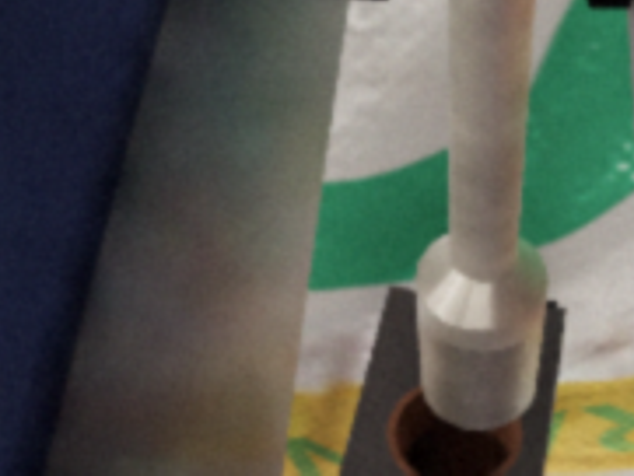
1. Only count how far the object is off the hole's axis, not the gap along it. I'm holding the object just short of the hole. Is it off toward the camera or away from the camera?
It's off toward the camera.
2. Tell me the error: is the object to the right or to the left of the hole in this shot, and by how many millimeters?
To the right, 4.1 millimeters
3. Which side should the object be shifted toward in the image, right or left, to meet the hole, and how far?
Left, 4.1 mm
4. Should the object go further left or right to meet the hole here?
left
